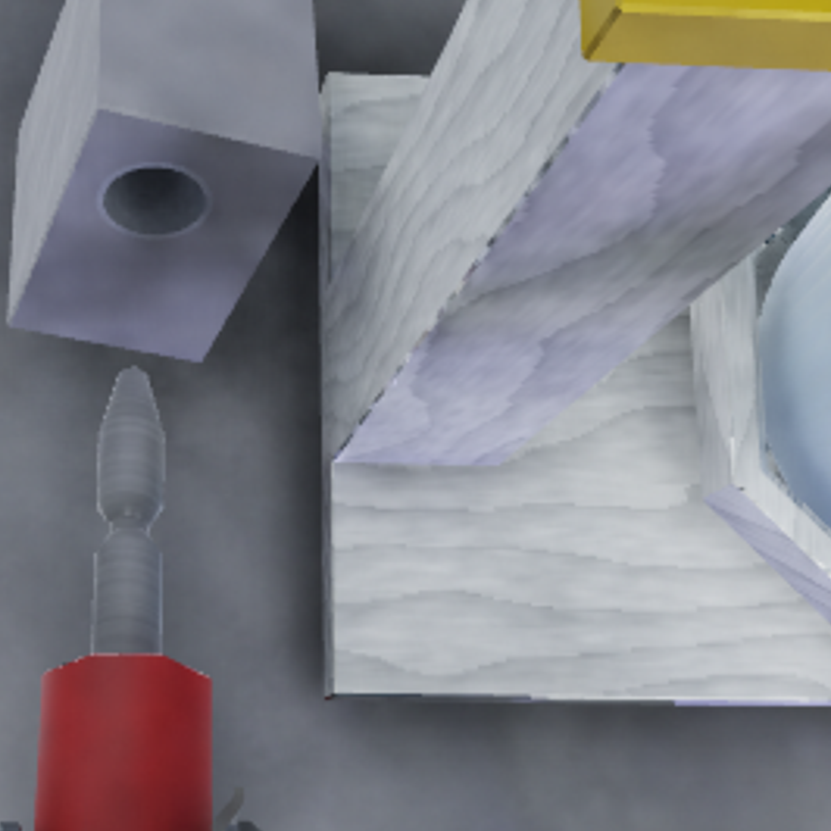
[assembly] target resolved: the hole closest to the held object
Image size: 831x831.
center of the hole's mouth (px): [154, 201]
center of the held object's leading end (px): [132, 374]
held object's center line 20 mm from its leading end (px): [128, 560]
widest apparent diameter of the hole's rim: 103 px
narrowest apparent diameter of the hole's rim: 67 px
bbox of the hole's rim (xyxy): [103, 167, 205, 234]
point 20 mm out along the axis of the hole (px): [154, 366]
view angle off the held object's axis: 55.2°
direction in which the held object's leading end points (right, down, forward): [0.00, -0.85, 0.53]
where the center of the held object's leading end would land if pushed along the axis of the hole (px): [134, 220]

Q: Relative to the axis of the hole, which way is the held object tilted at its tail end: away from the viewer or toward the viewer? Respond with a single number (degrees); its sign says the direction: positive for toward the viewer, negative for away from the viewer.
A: -0.3

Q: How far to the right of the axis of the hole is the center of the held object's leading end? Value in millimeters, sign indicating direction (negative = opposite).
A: -2.0

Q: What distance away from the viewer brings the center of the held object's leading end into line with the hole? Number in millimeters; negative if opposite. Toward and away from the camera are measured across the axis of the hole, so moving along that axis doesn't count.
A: -2.8

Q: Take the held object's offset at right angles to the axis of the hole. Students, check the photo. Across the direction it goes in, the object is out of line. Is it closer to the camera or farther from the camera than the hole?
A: Farther
